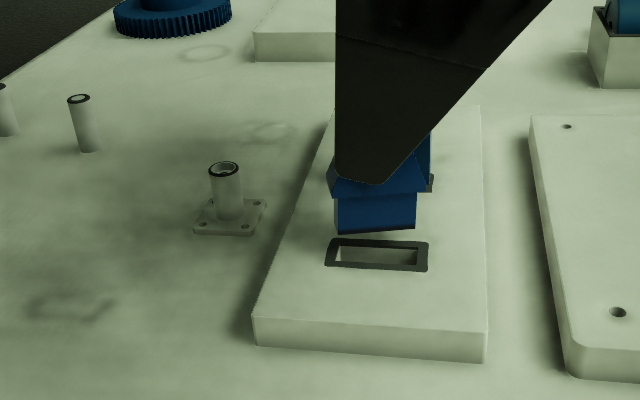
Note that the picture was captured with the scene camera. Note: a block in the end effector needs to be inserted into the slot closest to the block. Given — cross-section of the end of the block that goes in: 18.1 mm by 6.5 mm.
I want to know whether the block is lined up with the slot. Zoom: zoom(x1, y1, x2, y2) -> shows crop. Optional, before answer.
zoom(270, 130, 450, 310)
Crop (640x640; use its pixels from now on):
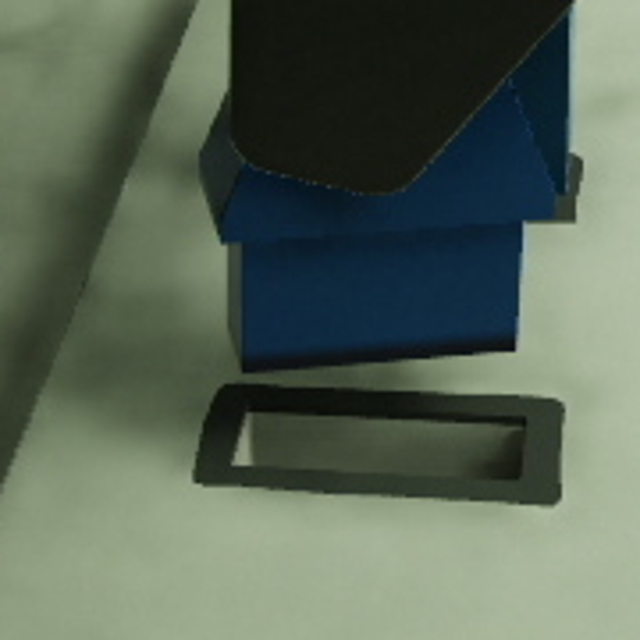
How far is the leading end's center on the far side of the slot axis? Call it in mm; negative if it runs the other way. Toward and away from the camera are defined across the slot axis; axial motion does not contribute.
+2
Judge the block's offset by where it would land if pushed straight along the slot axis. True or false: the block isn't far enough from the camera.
False
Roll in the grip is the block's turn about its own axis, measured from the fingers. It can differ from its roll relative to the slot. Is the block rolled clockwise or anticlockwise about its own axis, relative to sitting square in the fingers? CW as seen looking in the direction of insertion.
Anticlockwise
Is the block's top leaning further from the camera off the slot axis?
Yes
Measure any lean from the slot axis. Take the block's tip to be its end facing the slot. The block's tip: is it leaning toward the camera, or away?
toward
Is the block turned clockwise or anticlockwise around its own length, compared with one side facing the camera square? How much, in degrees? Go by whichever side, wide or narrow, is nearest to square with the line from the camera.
Anticlockwise, 12°
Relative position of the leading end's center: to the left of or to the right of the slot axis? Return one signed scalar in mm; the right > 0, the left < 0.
0
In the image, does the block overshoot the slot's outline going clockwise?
No.
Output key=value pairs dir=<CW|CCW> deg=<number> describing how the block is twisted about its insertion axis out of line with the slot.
dir=CCW deg=18
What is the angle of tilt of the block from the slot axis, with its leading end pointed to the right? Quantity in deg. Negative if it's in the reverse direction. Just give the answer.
-2
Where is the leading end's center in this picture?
(370, 338)
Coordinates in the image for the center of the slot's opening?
(379, 441)
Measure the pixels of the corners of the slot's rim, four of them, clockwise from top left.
(245, 402), (528, 416), (521, 482), (227, 465)
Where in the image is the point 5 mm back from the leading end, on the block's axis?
(371, 271)
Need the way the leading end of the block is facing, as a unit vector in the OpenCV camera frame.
[0.02, 0.89, 0.47]
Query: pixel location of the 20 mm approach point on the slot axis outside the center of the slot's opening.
(372, 178)
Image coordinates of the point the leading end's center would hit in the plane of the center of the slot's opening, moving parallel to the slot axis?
(372, 425)
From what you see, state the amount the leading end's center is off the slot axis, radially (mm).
2 mm
